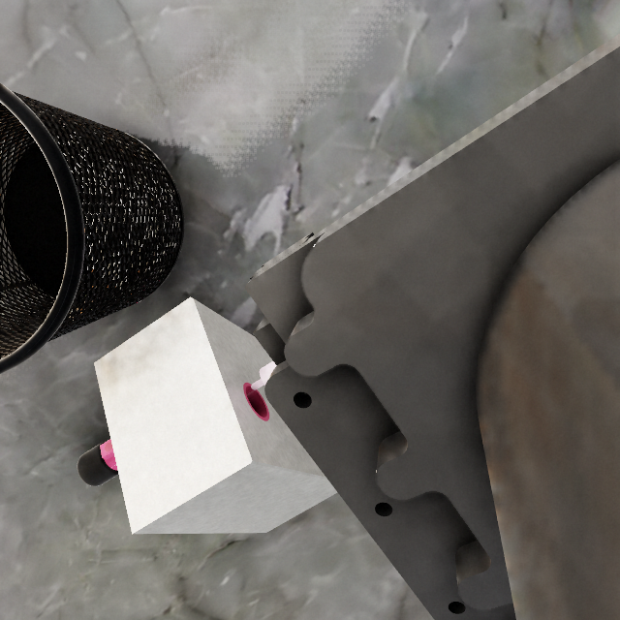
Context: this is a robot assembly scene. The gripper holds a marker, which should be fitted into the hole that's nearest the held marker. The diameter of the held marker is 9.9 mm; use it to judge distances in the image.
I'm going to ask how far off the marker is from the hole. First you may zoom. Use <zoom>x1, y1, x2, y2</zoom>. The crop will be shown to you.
<zoom>210, 350, 310, 450</zoom>
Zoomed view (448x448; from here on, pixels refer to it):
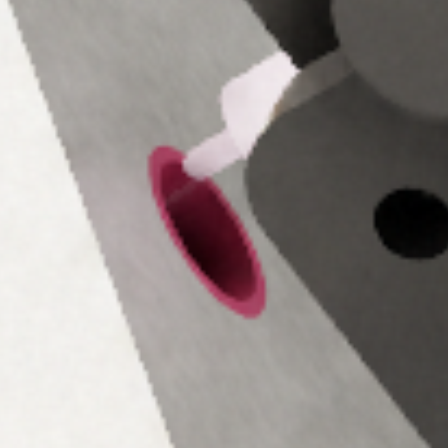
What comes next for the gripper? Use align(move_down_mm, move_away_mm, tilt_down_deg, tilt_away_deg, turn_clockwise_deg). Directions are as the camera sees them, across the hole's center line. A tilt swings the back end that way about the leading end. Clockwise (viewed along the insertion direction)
align(4.5, 0.5, -1, 5, 0)
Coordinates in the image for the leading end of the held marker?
(187, 170)
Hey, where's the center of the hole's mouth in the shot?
(208, 230)
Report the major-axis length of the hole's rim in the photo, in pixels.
161 px
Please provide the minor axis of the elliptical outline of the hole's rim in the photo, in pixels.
56 px
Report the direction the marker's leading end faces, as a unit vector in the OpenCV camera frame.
[-0.82, 0.51, 0.27]
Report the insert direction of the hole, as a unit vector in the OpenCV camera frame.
[-0.83, 0.53, 0.18]
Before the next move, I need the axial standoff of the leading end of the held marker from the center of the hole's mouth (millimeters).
1 mm
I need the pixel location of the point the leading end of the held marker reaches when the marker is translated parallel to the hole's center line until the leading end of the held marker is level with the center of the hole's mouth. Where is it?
(173, 179)
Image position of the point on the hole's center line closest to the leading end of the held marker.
(221, 222)
